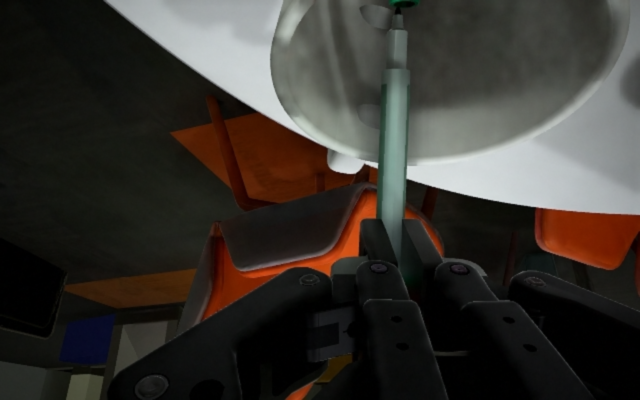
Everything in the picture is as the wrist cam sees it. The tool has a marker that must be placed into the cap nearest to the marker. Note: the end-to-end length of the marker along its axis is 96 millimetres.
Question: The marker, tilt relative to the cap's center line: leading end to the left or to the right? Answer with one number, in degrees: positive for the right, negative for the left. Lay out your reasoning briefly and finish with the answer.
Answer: Leading end at (398, 6)
50 mm back along its center line: (392, 154)
If it were straight, that would be at (394, 154)
The difference has a component of 1.6 px to the left
At about 2.88 px/mm, that's 1.6 / 2.88 = 0.6 mm
Its back end leans asin(0.6 / 50) = 1° that way, so its leading end points to the right
Answer: 1
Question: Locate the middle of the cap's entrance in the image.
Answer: (404, 4)
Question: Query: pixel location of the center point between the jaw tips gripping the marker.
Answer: (388, 244)
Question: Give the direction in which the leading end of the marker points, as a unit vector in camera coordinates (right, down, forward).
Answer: [0.02, -0.99, -0.10]
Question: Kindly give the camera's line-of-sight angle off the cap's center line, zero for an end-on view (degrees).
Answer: 73°
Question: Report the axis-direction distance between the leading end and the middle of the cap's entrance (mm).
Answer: 0.8 mm
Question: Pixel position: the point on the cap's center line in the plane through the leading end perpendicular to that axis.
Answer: (404, 6)
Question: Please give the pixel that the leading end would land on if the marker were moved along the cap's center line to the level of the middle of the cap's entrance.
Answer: (398, 4)
